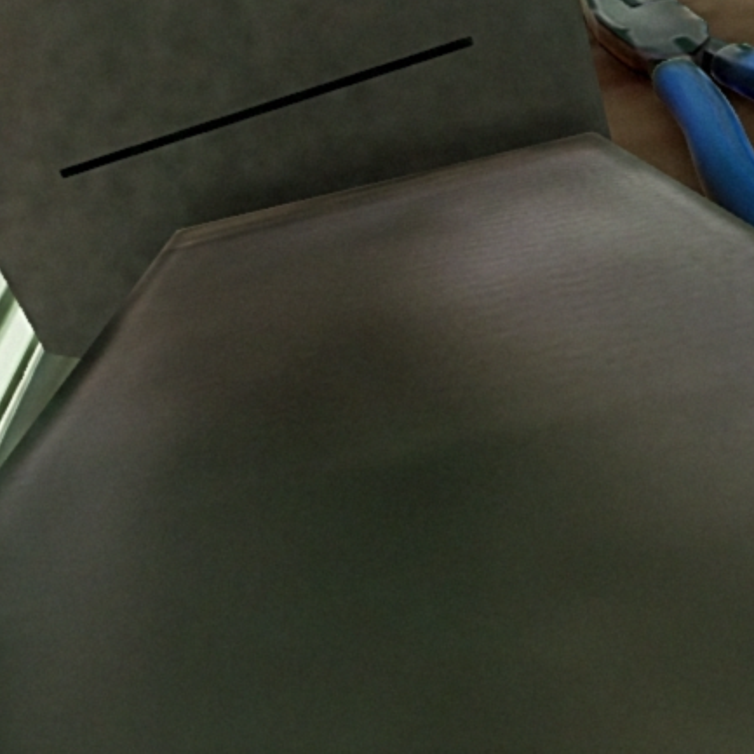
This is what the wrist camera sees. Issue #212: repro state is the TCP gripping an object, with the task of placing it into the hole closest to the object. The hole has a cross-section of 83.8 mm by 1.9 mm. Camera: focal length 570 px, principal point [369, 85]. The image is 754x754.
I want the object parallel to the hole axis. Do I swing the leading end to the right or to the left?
Left
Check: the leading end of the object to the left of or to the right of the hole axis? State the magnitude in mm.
Right, 24.9 mm
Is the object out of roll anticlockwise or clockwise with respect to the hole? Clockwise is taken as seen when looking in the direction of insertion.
Clockwise
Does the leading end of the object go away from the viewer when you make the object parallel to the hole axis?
No
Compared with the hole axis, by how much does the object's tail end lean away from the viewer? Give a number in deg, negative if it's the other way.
-8
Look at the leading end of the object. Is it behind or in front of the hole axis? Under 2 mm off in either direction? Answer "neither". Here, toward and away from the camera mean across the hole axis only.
Behind
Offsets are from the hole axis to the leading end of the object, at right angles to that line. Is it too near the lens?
No
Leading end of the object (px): [384, 182]
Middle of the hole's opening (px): [262, 108]
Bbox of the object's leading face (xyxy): [178, 130, 592, 234]
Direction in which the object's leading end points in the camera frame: [-0.02, -0.11, 0.99]
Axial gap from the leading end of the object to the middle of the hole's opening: 3.3 mm
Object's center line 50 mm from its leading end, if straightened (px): [411, 373]
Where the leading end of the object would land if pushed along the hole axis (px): [383, 176]
